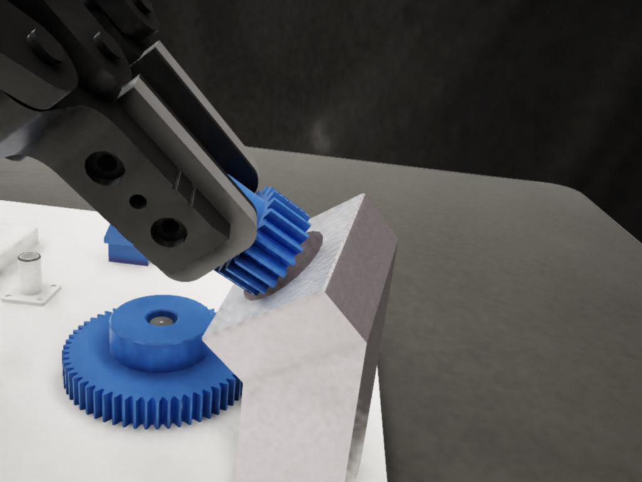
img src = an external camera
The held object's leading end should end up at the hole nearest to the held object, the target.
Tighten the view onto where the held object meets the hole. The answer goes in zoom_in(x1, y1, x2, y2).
zoom_in(220, 190, 370, 340)
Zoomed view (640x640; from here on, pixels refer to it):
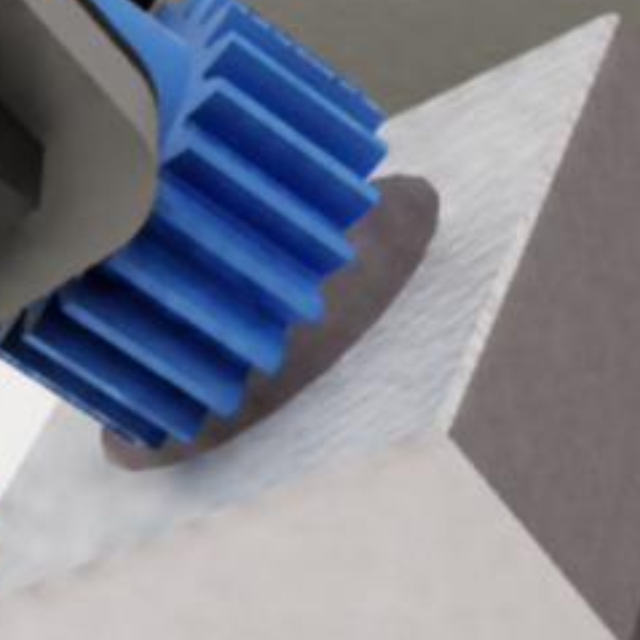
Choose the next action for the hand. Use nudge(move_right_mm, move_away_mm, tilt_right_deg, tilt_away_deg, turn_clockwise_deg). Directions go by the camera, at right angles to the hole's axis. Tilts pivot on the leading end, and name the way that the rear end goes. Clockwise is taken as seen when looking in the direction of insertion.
nudge(-1.0, 3.5, 15, 3, 0)
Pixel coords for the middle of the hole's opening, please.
(267, 317)
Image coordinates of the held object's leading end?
(250, 268)
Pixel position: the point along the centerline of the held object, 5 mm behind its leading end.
(176, 218)
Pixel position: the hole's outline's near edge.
(318, 378)
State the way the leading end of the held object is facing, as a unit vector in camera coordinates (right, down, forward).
[0.74, 0.53, 0.41]
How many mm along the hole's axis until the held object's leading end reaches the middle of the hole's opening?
4.1 mm
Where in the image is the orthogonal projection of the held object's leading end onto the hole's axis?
(222, 263)
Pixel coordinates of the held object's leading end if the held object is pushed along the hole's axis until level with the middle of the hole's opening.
(296, 323)
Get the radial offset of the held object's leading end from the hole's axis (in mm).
3.7 mm
